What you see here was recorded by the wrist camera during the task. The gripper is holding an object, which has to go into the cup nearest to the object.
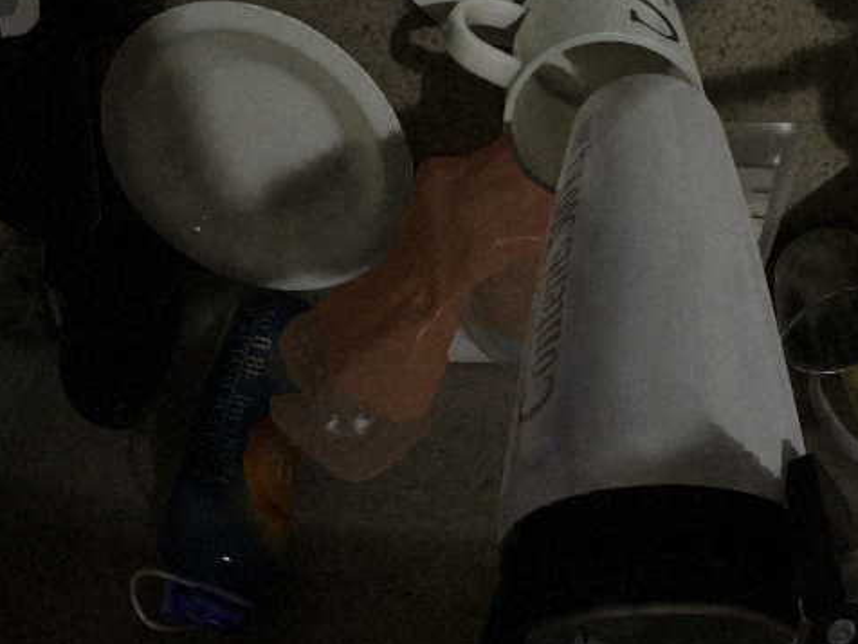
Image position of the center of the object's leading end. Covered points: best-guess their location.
(647, 145)

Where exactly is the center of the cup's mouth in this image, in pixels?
(606, 126)

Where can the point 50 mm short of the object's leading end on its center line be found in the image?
(649, 205)

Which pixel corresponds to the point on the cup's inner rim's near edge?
(594, 41)

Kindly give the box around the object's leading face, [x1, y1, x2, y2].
[570, 73, 724, 210]

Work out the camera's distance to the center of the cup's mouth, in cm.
29.7 cm

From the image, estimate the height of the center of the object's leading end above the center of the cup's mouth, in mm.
8 mm

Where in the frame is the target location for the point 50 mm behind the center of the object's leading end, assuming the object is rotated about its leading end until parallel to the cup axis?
(659, 219)

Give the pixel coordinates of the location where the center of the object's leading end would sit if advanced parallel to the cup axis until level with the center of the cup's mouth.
(645, 135)

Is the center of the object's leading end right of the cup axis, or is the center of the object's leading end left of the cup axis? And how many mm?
right, 17 mm

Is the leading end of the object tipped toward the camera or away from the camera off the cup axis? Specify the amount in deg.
away, 8 deg

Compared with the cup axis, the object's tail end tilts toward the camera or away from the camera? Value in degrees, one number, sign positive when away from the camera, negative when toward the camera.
-8

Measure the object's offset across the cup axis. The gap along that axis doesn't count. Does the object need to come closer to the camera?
Yes.

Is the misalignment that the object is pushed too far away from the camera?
Yes
